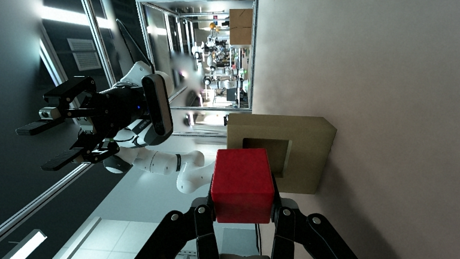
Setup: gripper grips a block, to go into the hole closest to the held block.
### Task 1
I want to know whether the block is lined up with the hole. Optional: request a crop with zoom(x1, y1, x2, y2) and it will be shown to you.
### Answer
zoom(170, 80, 330, 240)
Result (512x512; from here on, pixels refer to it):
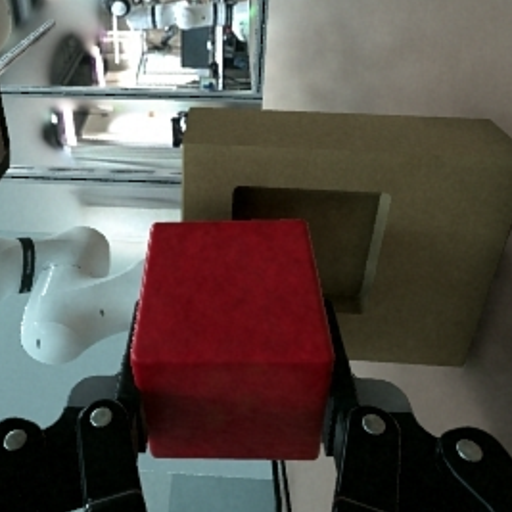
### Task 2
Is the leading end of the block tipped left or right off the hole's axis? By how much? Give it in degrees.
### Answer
0°
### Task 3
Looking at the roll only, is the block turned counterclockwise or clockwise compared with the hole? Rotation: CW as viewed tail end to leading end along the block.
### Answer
Counterclockwise
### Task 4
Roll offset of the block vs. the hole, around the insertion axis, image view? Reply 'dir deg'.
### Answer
ccw 4
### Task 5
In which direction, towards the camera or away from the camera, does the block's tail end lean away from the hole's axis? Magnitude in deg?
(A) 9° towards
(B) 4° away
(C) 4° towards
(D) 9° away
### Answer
D
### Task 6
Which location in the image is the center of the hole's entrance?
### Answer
(303, 253)
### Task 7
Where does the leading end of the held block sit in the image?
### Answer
(229, 272)
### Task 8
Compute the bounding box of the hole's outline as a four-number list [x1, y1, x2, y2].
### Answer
[226, 185, 392, 314]
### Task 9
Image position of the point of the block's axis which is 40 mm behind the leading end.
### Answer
(232, 382)
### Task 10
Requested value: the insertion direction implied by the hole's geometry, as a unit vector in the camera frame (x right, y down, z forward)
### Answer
[0.07, -0.45, 0.89]
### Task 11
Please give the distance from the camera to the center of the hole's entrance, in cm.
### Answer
19.0 cm
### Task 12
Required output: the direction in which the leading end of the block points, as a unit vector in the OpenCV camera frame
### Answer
[0.04, -0.58, 0.82]
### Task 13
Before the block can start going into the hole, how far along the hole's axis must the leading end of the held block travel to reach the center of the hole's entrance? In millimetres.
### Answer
9.8 mm
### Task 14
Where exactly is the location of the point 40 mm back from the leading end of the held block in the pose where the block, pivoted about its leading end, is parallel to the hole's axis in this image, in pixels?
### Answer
(228, 368)
